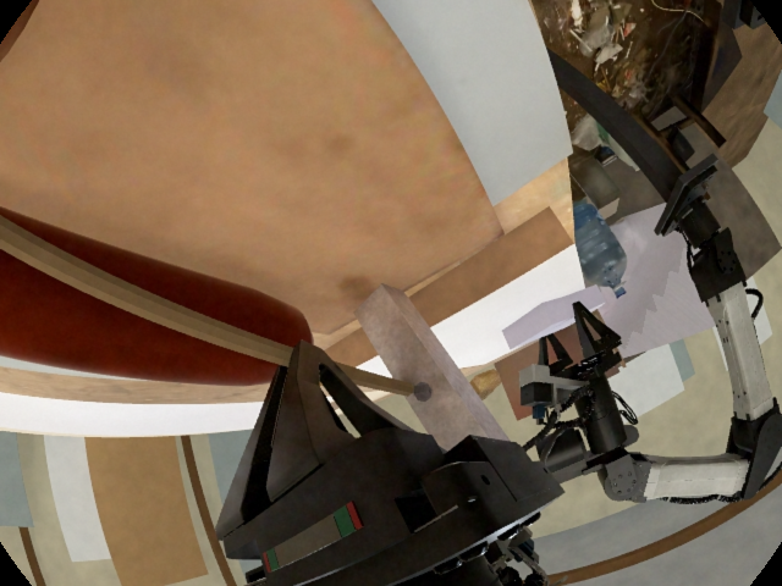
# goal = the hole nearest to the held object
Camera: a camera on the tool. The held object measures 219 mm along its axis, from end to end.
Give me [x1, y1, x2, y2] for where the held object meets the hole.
[360, 310, 490, 440]
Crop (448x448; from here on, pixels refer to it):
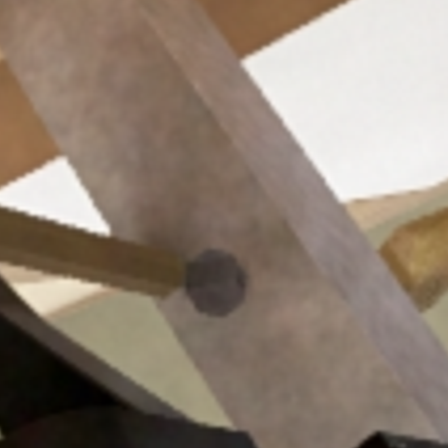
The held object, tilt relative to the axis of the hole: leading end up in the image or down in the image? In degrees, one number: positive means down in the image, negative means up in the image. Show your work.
Leading end at x=162, y=274
30 mm back along its center line: x=63, y=250
If it were straight, that would be at x=69, y=289
The difference has a component of 40.0 px up in the image
At about 6.1 px/mm, that's 40.0 / 6.1 = 6.6 mm
Its tail end leans asin(6.6 / 30) = 13° that way, so its leading end points down in the image
So: 13
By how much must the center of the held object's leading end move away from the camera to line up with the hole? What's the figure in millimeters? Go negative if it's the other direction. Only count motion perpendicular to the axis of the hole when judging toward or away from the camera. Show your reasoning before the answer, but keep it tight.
Leading end at x=162, y=274, hole at x=215, y=283
Gap along the axis ≈ 1.9 mm
Pushed straight in, it lands at x=167, y=273
Its miss has a component of 44.9 px farther from the camera
Scale that way ≈ 4.78 px/mm
Offset = 44.9 / 4.78 = 9.4 mm
So: -9.4
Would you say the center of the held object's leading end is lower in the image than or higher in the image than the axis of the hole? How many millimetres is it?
3.4 mm higher
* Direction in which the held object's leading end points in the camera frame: [0.58, 0.37, 0.73]
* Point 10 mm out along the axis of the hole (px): x=188, y=288
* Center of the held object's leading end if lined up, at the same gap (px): x=210, y=284
